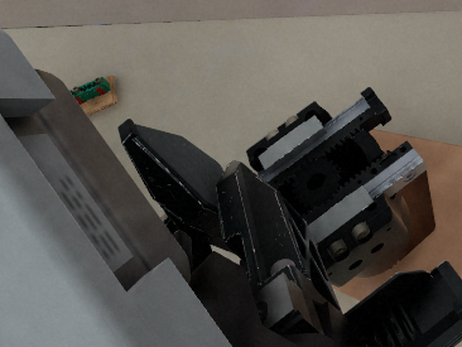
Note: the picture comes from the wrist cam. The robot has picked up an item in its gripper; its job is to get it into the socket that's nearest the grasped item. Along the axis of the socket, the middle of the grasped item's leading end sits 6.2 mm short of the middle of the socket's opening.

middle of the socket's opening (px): [383, 205]
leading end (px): [364, 226]
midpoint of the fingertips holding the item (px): [212, 183]
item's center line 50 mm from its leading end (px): [331, 195]
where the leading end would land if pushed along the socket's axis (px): [370, 227]
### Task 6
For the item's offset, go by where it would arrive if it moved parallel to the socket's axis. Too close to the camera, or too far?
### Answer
Too far.
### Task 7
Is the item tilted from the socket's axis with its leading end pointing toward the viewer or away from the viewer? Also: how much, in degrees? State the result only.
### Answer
away, 10°
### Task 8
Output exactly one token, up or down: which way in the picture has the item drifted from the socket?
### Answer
down
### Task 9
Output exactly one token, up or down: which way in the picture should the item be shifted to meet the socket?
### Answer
up
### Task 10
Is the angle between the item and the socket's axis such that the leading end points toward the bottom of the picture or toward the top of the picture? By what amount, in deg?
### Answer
down, 11°
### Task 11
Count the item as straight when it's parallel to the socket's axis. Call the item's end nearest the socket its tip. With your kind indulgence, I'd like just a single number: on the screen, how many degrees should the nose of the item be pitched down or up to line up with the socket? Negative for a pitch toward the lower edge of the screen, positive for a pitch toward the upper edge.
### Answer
+11°
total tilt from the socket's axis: 15°
